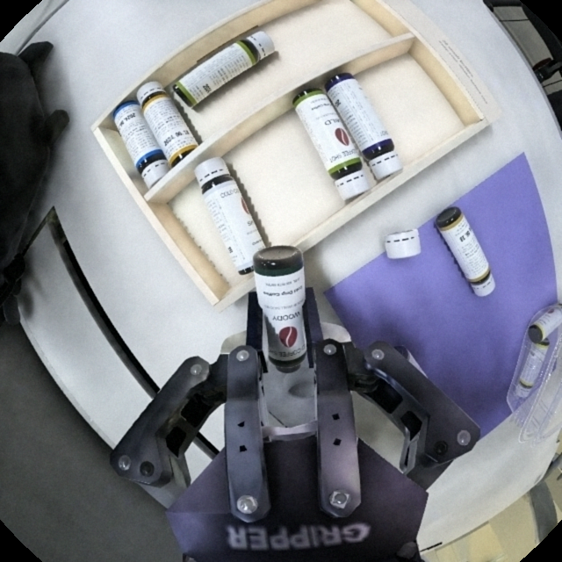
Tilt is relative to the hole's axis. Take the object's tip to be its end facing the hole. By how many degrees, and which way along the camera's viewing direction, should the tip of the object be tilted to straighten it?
3° away from the camera
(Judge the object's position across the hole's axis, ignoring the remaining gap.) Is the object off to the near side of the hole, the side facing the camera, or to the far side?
far
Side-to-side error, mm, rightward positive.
-8.1 mm
